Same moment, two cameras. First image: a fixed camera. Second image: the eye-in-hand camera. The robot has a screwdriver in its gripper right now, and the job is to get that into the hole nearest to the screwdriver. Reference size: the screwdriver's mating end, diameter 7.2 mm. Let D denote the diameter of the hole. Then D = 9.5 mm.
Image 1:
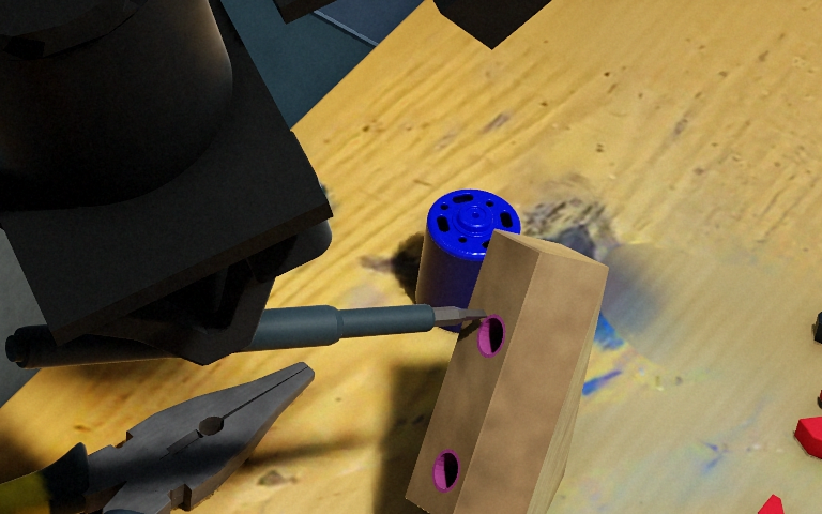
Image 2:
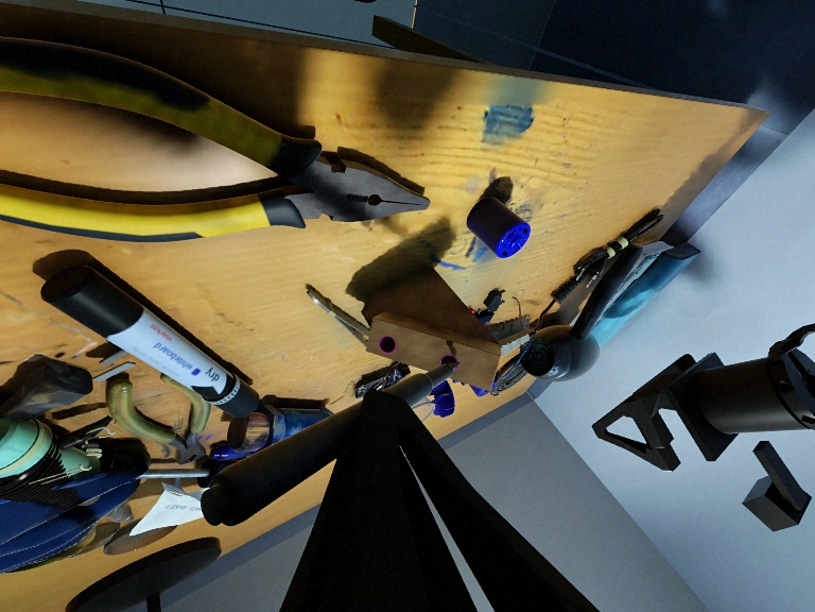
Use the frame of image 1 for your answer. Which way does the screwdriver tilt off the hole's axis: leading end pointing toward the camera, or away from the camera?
Toward

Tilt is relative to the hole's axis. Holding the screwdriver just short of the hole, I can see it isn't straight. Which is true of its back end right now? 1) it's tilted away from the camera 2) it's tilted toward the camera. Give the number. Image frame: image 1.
1

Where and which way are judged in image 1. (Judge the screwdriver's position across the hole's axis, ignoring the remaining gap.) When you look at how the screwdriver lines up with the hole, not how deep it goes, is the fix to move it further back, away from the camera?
No

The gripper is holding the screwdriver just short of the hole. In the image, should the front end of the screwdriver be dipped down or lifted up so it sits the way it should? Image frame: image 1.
down

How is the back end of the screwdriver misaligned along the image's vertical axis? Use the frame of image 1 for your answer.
Tilted down
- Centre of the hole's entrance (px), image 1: (491, 336)
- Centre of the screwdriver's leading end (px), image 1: (485, 313)
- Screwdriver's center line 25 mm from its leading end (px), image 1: (403, 319)
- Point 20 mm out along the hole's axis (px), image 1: (431, 323)
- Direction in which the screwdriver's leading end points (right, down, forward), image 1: [0.84, -0.05, 0.54]
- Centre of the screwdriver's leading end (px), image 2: (458, 363)
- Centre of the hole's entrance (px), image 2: (449, 363)
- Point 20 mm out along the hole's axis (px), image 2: (443, 375)
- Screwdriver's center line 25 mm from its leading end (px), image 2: (441, 373)
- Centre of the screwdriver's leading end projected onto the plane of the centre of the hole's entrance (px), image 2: (458, 362)
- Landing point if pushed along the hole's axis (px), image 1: (491, 314)
